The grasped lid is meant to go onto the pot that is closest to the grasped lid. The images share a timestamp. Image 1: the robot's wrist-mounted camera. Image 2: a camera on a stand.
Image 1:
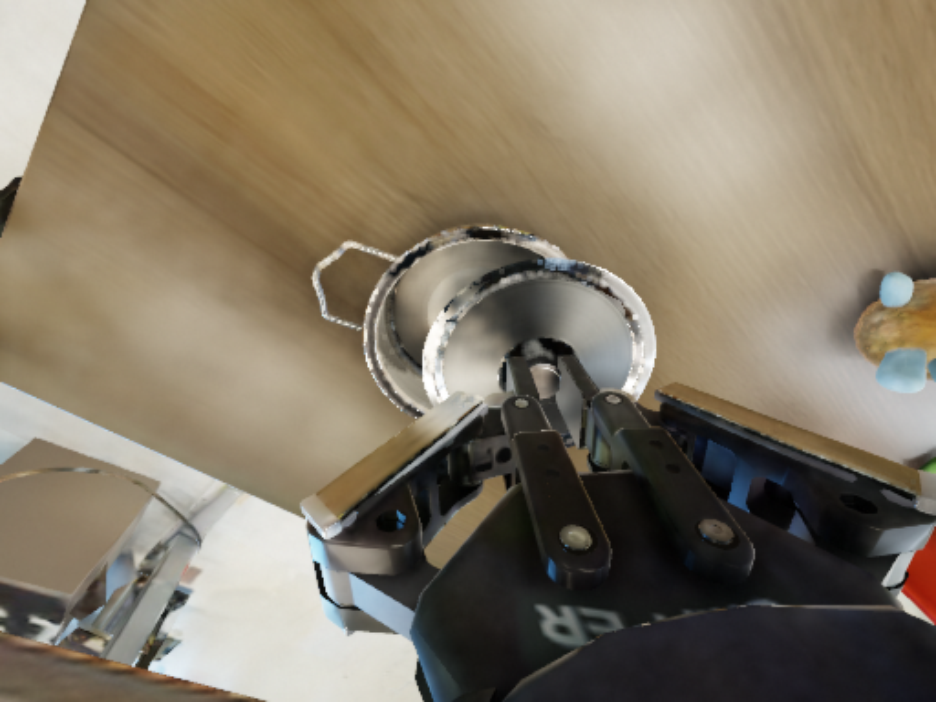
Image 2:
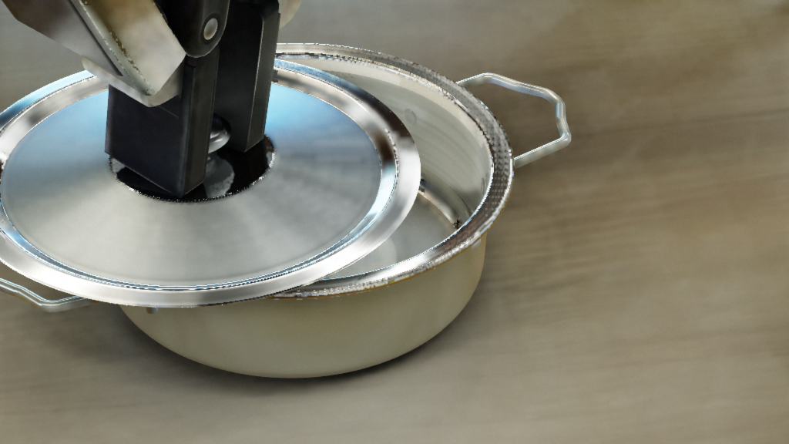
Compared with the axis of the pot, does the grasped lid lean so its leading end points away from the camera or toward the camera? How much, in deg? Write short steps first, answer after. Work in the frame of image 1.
If it were straight, the grasped lid would be seen about 35° from end-on
It's seen about 35° from end-on
Its rear end leans 35 - 35 = 0°
So: 0 degrees
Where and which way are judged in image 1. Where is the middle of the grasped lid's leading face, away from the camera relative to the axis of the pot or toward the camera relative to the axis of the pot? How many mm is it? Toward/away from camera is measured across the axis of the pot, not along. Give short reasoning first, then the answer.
Image 1: leading end at x=537, y=367, pot at x=482, y=345
Image 2: leading end at x=193, y=172, pot at x=293, y=153
Let g be the gap along the axis, d the offset away from image 1's camera, and s the offset to the right in image 1
s ≈ 20.4 mm
In image 1 it looks 13.0 mm out along the axis: 0.51 g + 0.86 d - 0.1 s = 13.0
In image 2 it looks -3.8 mm out along the axis: 0.83 g + 0.22 d - 0.52 s = -3.8
Solving: g = 4.2 mm, d = 15.0 mm
So: away, 15.0 mm
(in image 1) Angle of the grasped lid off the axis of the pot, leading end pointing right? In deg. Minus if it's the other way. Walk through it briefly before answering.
Leading end at x=537, y=367
10 mm back along its center line: x=541, y=381
If it were straight, that would be at x=542, y=380
The difference has a component of 0.5 px left
At about 2.47 px/mm, that's 0.5 / 2.47 = 0.2 mm
Its rear end leans asin(0.2 / 10) = 1° that way, so its leading end points right
So: 1
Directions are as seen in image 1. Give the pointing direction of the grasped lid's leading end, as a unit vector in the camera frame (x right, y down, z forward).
[-0.03, -0.52, 0.85]
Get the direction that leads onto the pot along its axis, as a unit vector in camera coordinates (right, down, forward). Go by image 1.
[-0.05, -0.51, 0.86]
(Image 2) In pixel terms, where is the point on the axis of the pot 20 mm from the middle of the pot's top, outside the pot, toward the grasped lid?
x=292, y=77
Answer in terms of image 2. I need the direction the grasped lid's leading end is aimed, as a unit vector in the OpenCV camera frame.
[-0.03, 0.81, 0.58]
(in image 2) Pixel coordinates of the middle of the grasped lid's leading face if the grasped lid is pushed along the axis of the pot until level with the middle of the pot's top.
x=194, y=188
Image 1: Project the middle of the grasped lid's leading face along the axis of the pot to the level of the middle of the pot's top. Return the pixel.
x=535, y=362
